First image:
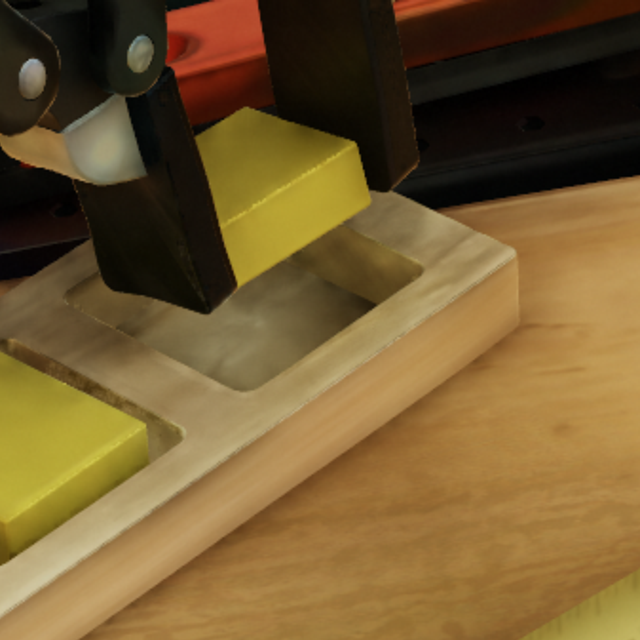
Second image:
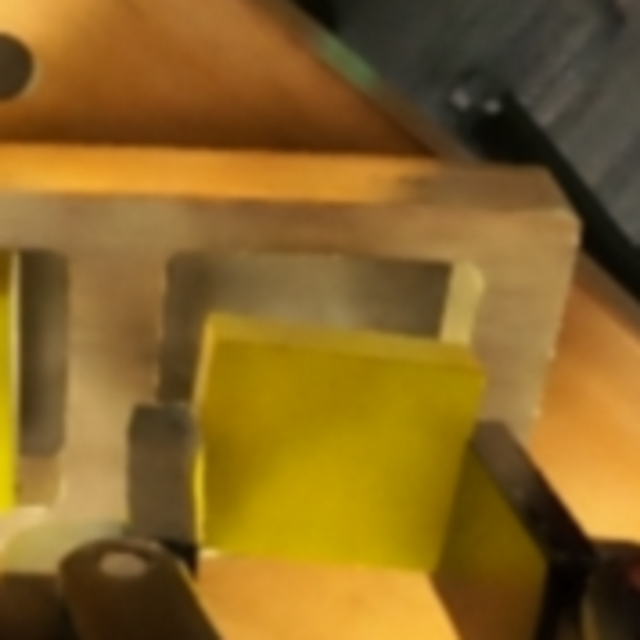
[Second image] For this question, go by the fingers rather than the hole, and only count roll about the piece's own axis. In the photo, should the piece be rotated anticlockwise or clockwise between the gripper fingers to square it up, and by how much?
It should be rotated 3.9° anticlockwise between the fingers.
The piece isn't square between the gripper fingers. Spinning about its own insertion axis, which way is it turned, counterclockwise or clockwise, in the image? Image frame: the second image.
clockwise
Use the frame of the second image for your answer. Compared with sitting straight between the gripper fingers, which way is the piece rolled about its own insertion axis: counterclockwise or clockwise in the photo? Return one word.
clockwise
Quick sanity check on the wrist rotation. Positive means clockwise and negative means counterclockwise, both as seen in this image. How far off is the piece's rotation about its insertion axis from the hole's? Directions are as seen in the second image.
4.6°
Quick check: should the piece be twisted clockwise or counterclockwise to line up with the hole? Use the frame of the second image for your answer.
counterclockwise
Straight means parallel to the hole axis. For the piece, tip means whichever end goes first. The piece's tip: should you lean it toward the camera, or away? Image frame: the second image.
toward
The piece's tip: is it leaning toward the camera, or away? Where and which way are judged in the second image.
away
